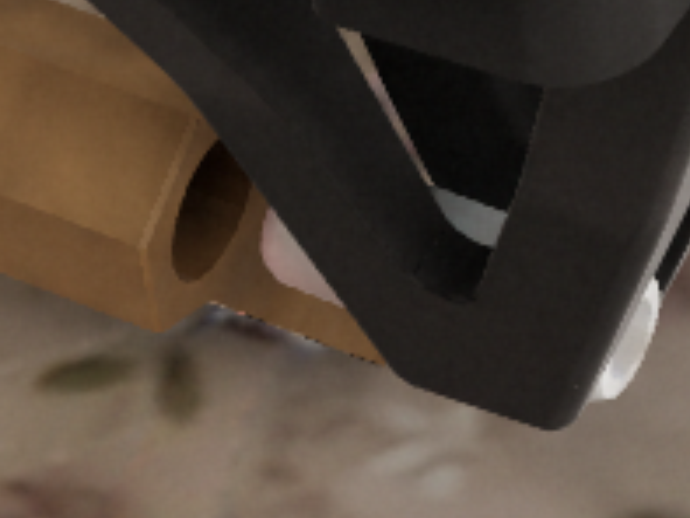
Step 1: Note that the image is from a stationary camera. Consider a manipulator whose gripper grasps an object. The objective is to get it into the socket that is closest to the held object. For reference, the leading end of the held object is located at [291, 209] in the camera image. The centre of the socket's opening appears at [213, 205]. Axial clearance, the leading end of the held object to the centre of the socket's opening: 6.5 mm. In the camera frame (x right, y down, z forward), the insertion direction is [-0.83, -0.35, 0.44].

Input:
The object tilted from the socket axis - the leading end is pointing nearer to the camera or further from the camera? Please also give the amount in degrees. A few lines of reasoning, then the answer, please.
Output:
Leading end at [291, 209]
20 mm back along its center line: [529, 300]
If it were straight, that would be at [530, 298]
The difference has a component of 0.1 px further from the camera
At about 4.36 px/mm, that's 0.1 / 4.36 = 0.0 mm
Its back end leans asin(0.0 / 20) = 0° that way
So: 0°
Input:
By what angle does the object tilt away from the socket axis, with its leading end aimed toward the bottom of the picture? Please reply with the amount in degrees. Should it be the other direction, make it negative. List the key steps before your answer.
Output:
Leading end at [291, 209]
20 mm back along its center line: [529, 300]
If it were straight, that would be at [530, 298]
The difference has a component of 2.1 px toward the bottom of the picture
At about 13.67 px/mm, that's 2.1 / 13.67 = 0.2 mm
Its back end leans asin(0.2 / 20) = 1° that way, so its leading end points toward the top of the picture
So: -1
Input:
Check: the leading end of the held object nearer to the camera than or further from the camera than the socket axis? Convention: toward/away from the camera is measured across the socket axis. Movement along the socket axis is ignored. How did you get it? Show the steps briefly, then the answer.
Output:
Leading end at [291, 209], socket at [213, 205]
Gap along the axis ≈ 6.5 mm
Pushed straight in, it lands at [216, 181]
Its miss has a component of 5.4 px nearer to the camera
Scale that way ≈ 5.01 px/mm
Offset = 5.4 / 5.01 = 1.1 mm
So: nearer
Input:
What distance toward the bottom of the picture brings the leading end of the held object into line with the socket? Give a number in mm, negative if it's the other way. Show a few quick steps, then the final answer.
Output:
Leading end at [291, 209], socket at [213, 205]
Gap along the axis ≈ 6.5 mm
Pushed straight in, it lands at [216, 181]
Its miss has a component of 23.9 px toward the top of the picture
Scale that way ≈ 13.22 px/mm
Offset = 23.9 / 13.22 = 1.8 mm
So: 1.8
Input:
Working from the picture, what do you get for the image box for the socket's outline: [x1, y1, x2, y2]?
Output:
[172, 129, 253, 282]
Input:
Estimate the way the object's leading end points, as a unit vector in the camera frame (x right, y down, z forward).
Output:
[-0.83, -0.36, 0.44]
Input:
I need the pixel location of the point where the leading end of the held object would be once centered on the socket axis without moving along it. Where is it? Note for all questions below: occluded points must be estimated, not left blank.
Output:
[288, 234]
